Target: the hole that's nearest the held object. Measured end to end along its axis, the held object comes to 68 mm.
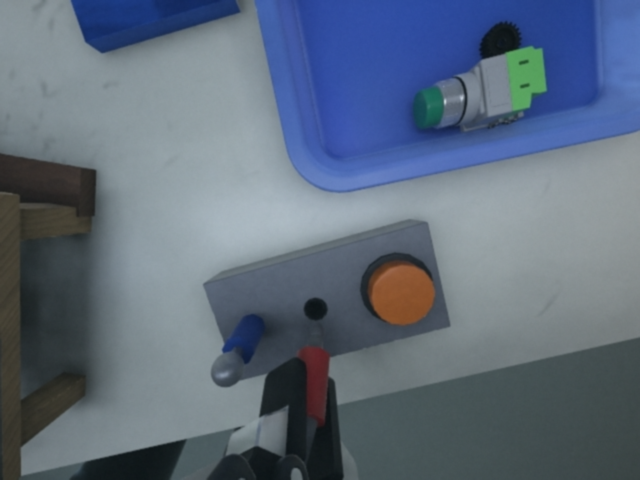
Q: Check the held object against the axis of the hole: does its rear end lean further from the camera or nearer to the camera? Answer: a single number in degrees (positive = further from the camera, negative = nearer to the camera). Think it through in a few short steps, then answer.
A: Leading end at (317, 324)
30 mm back along its center line: (310, 380)
If it were straight, that would be at (316, 357)
The difference has a component of 28.3 px further from the camera
At about 2.05 px/mm, that's 28.3 / 2.05 = 13.8 mm
Its rear end leans asin(13.8 / 30) = 27° that way, so its leading end points nearer to the camera
Answer: +27
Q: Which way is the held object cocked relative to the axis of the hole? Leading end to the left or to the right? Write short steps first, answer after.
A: Leading end at (317, 324)
30 mm back along its center line: (310, 380)
If it were straight, that would be at (316, 357)
The difference has a component of 5.6 px to the left
At about 2.24 px/mm, that's 5.6 / 2.24 = 2.5 mm
Its rear end leans asin(2.5 / 30) = 5° that way, so its leading end points to the right
Answer: right
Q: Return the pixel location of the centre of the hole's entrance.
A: (315, 309)
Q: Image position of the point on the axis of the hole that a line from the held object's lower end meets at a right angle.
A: (314, 323)
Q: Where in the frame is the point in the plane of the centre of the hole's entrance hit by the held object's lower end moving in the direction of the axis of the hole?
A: (318, 310)
